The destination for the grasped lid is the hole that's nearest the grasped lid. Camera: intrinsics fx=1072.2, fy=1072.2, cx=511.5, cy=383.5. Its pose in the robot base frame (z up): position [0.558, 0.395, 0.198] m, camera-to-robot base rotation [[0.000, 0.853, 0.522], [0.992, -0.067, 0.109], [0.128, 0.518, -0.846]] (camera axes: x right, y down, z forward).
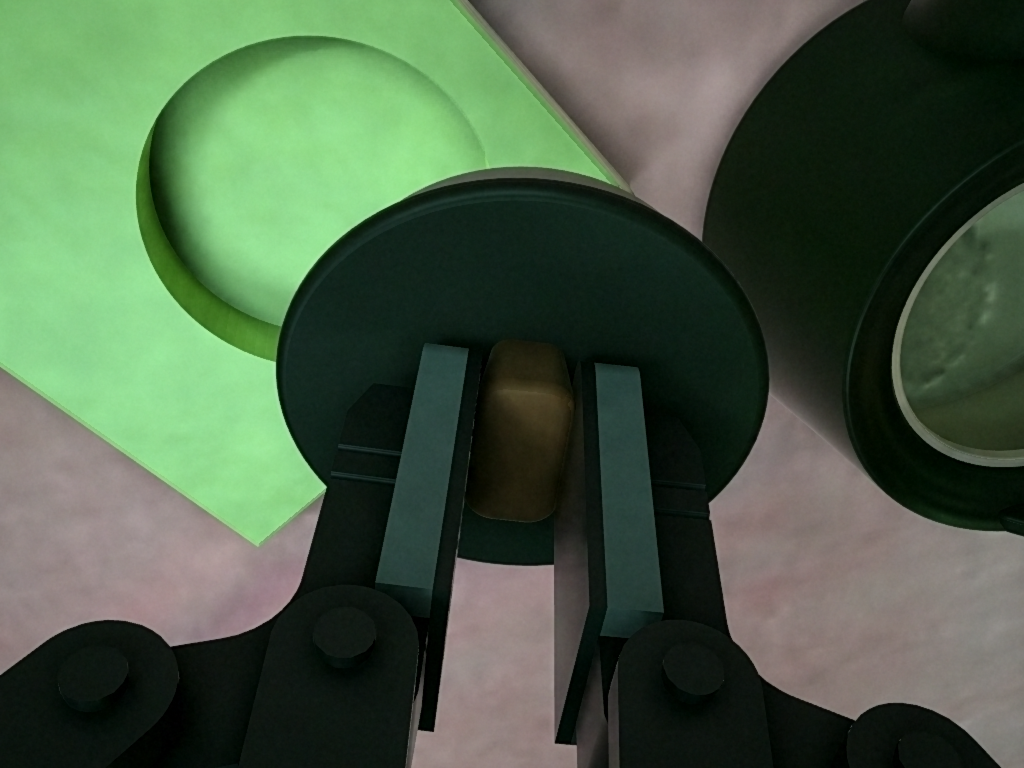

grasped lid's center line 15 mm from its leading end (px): [520, 411]
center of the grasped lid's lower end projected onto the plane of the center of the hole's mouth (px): [480, 187]
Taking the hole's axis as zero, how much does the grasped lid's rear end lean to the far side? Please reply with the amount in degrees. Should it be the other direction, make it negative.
8
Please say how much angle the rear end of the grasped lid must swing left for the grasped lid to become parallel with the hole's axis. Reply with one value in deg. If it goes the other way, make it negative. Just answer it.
-10
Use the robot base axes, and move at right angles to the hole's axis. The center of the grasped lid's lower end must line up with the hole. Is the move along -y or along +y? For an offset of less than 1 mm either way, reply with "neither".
-y
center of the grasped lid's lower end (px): [523, 337]
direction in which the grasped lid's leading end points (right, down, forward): [0.04, -0.63, 0.77]
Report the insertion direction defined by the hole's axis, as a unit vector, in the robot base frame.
[0.00, 0.00, -1.00]
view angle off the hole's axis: 22 degrees
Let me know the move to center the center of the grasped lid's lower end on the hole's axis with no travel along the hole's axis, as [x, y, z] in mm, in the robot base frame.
[3.9, -28.4, 0.0]
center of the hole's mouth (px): [320, 215]
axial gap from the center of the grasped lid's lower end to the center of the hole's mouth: 55.3 mm
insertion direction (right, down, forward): [-0.13, -0.52, 0.85]
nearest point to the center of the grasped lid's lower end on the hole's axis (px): [310, 377]
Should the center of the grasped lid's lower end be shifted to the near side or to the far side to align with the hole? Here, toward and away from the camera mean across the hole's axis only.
far side
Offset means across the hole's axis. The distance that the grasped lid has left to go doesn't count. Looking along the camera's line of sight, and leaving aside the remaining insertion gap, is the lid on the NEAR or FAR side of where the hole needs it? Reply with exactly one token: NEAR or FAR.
NEAR
